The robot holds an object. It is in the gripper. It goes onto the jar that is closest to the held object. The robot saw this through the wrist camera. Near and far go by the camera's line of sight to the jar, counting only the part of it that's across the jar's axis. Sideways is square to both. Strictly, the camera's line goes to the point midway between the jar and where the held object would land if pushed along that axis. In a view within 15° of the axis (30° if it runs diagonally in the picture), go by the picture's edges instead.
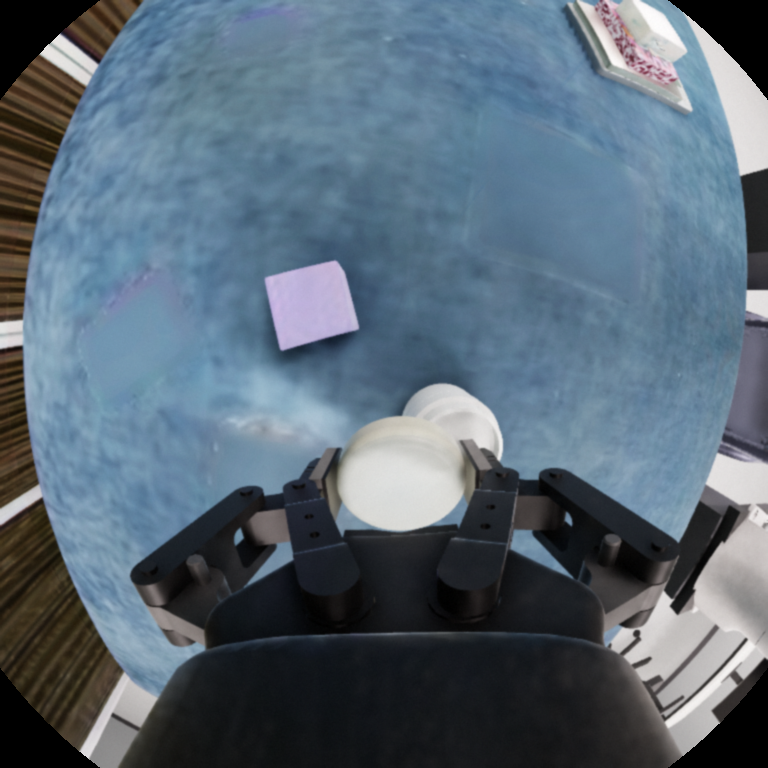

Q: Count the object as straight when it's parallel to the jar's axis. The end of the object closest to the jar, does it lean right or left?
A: It leans right.
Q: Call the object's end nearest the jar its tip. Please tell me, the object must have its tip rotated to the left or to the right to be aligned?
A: To the left.
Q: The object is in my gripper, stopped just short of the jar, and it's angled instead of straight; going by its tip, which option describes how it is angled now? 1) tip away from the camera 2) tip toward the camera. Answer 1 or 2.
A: 2
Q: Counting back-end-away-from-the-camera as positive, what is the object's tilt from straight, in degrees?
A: 10 degrees
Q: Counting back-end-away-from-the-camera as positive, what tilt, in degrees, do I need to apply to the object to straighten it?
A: -10 degrees
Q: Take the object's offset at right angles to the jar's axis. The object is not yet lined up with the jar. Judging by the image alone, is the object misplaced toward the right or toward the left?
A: Toward the left
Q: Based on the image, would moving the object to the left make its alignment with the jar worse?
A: Yes
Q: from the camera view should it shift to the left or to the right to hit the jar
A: to the right
